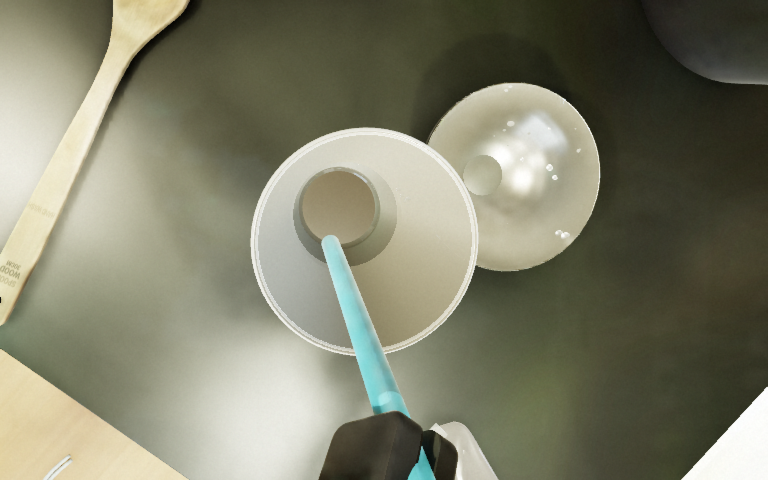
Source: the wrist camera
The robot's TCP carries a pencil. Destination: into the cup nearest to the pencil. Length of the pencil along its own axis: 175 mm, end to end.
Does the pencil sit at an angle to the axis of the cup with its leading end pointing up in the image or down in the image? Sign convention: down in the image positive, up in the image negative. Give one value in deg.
-10

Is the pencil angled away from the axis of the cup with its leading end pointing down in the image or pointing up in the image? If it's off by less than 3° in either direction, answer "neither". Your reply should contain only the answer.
up

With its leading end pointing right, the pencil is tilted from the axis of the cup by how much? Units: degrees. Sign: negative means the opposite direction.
-3

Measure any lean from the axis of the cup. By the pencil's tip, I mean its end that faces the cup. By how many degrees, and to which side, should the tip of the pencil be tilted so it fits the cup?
3° to the right

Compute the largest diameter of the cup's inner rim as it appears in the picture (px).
220

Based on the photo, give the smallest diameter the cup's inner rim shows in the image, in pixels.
213

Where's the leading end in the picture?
(330, 242)

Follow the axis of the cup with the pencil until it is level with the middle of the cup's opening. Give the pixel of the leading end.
(329, 241)

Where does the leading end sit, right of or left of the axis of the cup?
left

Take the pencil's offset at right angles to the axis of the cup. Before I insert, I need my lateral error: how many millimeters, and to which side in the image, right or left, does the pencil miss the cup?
16.3 mm, left

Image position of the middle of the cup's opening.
(368, 245)

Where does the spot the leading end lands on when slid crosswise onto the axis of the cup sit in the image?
(369, 246)

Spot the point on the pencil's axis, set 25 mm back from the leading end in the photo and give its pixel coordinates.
(337, 264)

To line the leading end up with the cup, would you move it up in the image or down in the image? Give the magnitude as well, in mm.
2.3 mm down

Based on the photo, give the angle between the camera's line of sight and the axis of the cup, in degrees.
12
